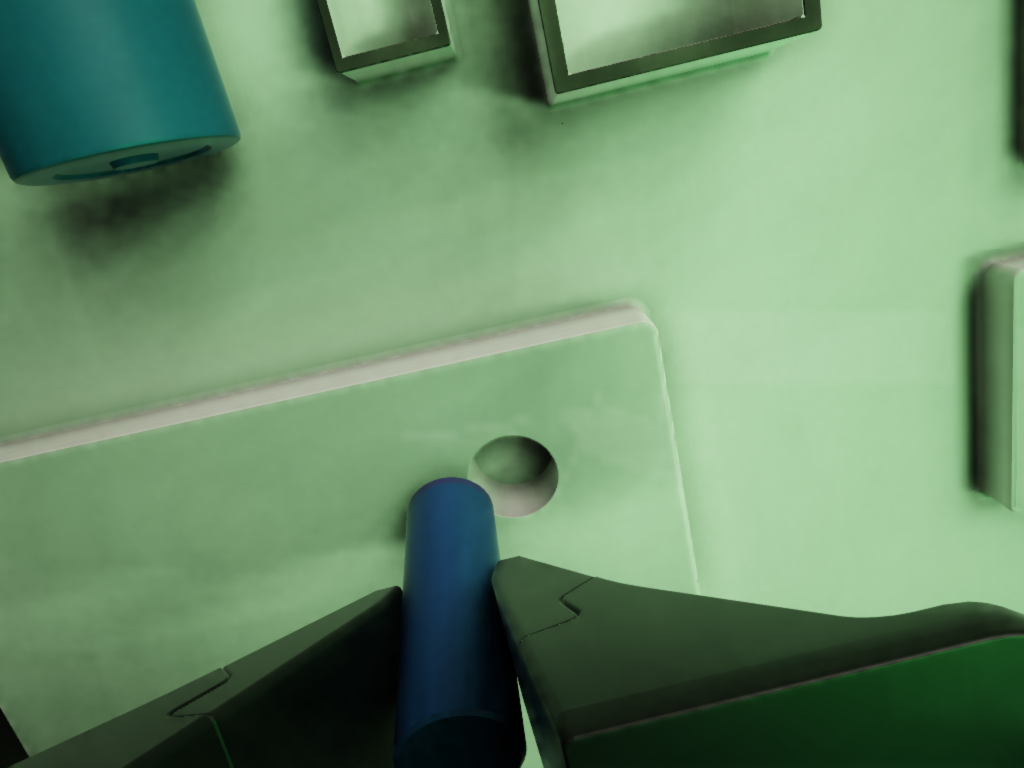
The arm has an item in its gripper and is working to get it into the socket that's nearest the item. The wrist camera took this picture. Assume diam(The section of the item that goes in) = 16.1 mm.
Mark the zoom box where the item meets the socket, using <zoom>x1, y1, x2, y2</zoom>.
<zoom>210, 228, 750, 768</zoom>
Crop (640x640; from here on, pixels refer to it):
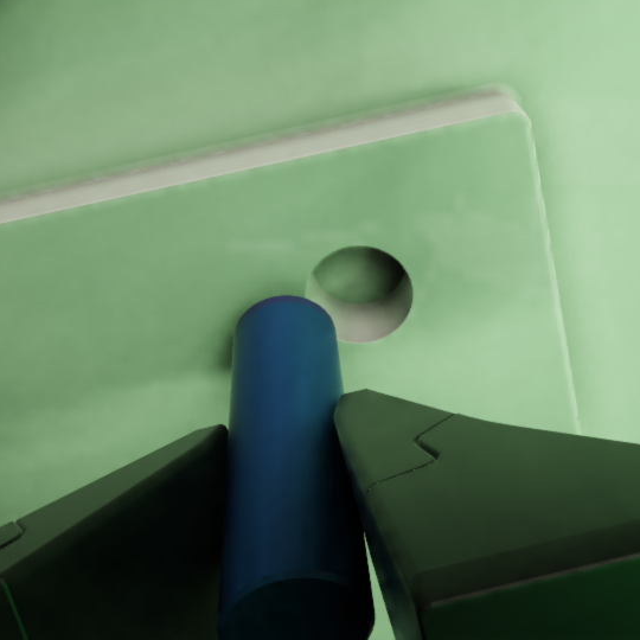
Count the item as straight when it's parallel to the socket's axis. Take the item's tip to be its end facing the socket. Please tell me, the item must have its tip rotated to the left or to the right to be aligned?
To the right.
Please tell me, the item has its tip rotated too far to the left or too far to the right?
Too far to the left.
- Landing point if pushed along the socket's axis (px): [286, 329]
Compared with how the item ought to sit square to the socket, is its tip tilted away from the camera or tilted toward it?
Toward it
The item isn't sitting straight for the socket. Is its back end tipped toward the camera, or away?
Away
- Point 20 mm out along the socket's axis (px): [359, 362]
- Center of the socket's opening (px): [358, 295]
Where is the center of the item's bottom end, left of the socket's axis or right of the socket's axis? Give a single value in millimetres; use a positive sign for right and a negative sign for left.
-11.1
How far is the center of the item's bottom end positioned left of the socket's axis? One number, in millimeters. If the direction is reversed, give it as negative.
+11.1
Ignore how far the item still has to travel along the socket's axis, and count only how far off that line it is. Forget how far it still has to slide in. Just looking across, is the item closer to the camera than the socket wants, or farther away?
farther away
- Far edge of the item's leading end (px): [281, 377]
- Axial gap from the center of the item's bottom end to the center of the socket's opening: 2.2 mm
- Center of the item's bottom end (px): [285, 336]
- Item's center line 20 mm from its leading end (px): [288, 425]
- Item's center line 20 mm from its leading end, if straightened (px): [272, 410]
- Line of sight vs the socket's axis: 26 degrees
